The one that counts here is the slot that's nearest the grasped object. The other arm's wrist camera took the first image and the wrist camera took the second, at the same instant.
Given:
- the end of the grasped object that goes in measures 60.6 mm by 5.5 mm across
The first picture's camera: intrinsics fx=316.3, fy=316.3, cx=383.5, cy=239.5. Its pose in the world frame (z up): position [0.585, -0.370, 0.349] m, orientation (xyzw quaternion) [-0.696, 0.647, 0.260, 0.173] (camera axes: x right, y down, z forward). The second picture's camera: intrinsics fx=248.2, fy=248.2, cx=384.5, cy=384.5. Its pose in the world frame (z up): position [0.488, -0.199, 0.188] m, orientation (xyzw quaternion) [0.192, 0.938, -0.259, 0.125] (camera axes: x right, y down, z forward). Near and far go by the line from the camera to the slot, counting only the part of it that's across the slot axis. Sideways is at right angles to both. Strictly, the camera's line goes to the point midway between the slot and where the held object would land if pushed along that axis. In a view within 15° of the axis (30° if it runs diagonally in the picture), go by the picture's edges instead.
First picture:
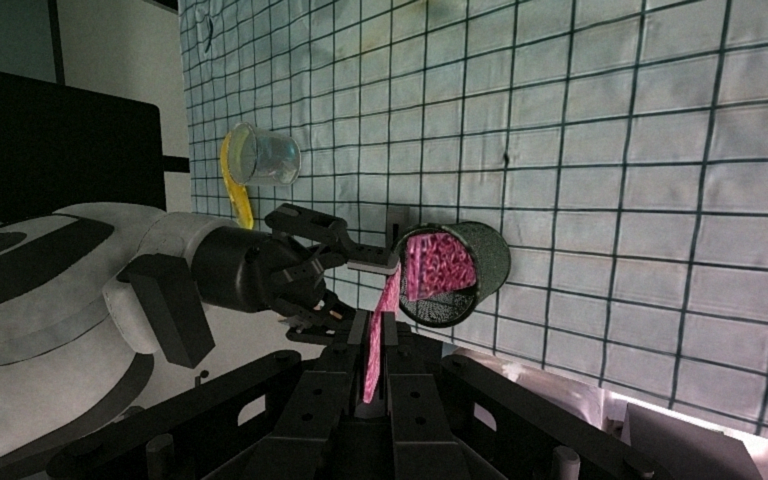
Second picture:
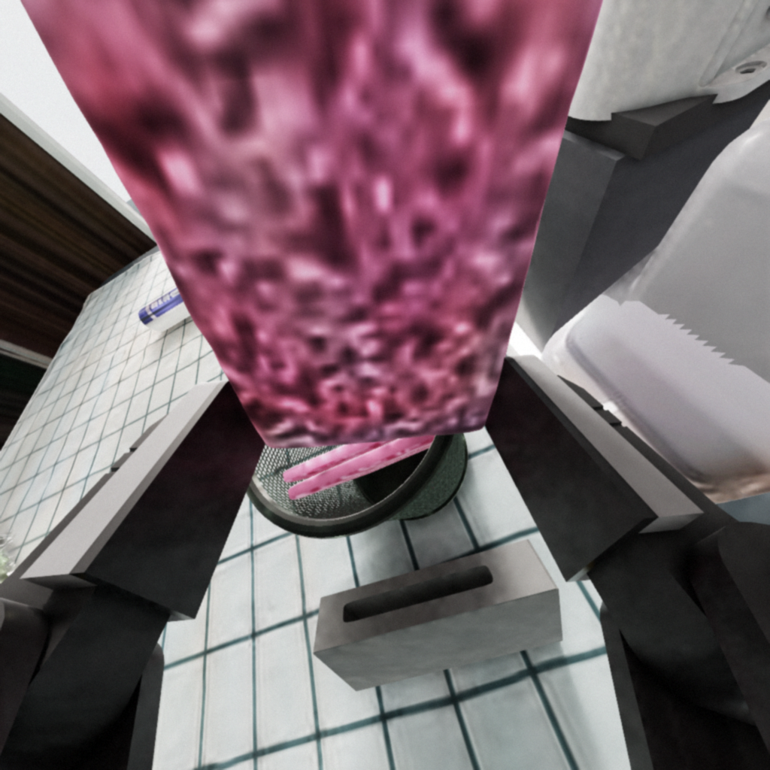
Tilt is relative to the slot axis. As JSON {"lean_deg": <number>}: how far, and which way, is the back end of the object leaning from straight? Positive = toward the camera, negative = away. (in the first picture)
{"lean_deg": -15}

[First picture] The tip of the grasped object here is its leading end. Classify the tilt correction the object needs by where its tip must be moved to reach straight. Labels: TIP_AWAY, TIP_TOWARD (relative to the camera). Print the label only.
TIP_AWAY

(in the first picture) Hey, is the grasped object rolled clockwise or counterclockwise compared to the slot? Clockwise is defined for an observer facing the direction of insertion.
Clockwise

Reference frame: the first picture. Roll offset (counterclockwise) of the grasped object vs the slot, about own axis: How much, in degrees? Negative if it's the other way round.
-3

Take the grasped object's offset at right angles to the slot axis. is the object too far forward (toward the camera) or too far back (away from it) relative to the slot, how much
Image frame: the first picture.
too far back, 12 mm

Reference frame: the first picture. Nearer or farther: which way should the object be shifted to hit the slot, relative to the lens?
Nearer

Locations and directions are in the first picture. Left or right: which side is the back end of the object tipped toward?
Left

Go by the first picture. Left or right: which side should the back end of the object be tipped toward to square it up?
Right
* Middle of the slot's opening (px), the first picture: (394, 251)
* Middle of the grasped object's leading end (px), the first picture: (397, 288)
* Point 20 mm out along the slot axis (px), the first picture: (394, 256)
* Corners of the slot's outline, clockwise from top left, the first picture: (392, 223), (398, 223), (397, 277), (391, 277)
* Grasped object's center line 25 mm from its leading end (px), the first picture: (390, 307)
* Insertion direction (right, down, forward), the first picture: [0.05, -0.25, 0.97]
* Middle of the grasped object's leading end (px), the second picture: (377, 437)
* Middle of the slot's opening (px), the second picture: (415, 593)
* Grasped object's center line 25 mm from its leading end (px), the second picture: (368, 360)
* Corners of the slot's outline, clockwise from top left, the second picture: (343, 603), (487, 563), (494, 583), (342, 624)
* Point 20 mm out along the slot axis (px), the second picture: (399, 566)
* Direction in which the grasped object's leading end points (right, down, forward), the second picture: [0.07, 0.80, 0.60]
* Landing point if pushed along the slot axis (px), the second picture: (441, 577)
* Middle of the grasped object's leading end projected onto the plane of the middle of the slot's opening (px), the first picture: (397, 261)
